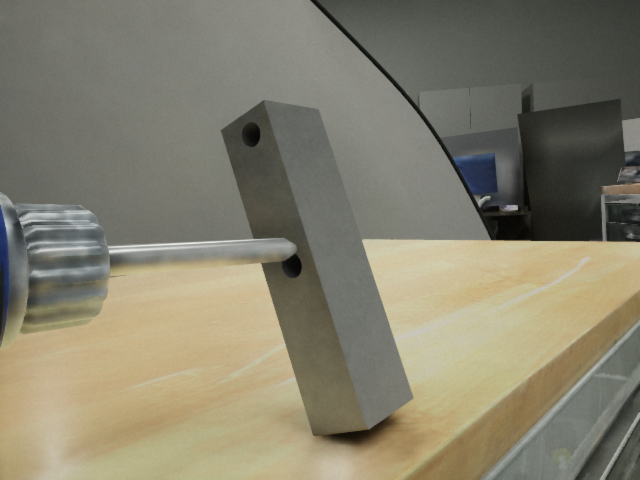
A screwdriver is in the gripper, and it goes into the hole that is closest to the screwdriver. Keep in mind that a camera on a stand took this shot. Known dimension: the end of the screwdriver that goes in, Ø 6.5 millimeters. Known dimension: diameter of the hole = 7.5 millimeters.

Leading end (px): [292, 248]
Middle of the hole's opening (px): [291, 265]
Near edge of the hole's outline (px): [301, 263]
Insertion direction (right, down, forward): [0.60, -0.09, 0.79]
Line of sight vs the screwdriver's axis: 46°
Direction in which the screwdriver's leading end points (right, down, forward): [0.68, -0.03, 0.73]
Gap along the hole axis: 0.33 cm
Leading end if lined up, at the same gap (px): [284, 267]
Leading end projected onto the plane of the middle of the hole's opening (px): [300, 247]
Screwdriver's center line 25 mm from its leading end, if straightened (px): [226, 259]
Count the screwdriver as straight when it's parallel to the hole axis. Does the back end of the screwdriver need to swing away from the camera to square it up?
No
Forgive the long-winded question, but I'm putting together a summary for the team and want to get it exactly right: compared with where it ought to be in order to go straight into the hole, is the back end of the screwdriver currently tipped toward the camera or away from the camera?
Away
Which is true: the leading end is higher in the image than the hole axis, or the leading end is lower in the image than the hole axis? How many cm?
Higher, 0.46 cm
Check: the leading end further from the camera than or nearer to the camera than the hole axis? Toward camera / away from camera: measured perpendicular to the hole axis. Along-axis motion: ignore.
Nearer
